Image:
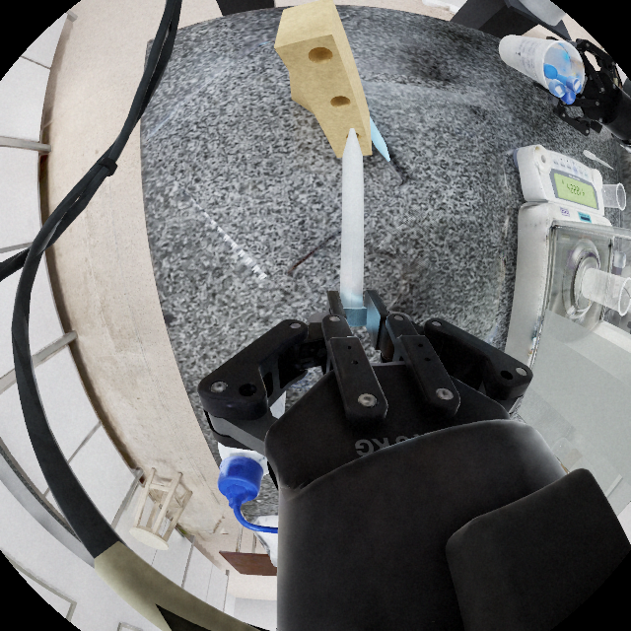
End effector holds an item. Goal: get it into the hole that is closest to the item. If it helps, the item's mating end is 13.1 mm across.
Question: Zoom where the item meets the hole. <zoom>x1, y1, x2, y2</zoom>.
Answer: <zoom>280, 40, 420, 180</zoom>
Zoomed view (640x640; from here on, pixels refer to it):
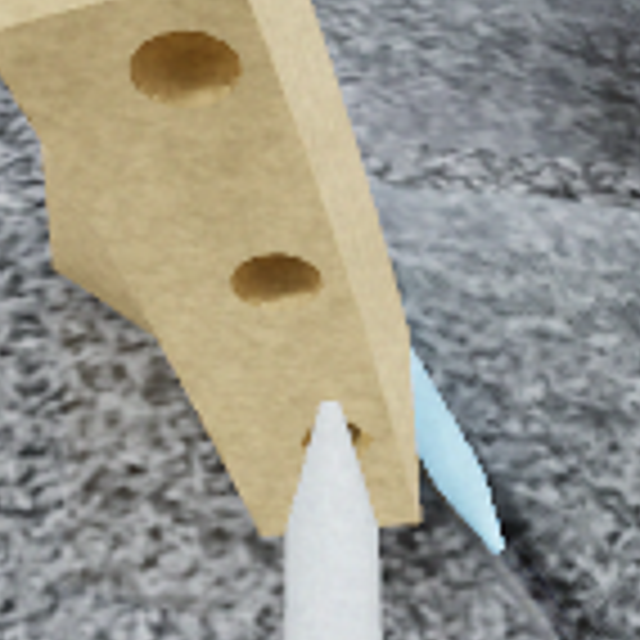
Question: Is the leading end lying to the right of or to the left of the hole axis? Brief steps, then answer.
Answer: Leading end at [330, 405], hole at [276, 282]
Gap along the axis ≈ 29.4 mm
Pushed straight in, it lands at [325, 274]
Its miss has a component of 49.1 px right
Scale that way ≈ 6.26 px/mm
Offset = 49.1 / 6.26 = 7.8 mm
=> Right
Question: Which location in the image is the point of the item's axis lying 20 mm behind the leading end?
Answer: [332, 517]
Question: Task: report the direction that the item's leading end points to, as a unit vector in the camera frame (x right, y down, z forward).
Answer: [0.02, -0.99, -0.14]
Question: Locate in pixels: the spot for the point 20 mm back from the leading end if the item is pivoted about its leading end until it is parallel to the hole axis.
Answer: [332, 510]
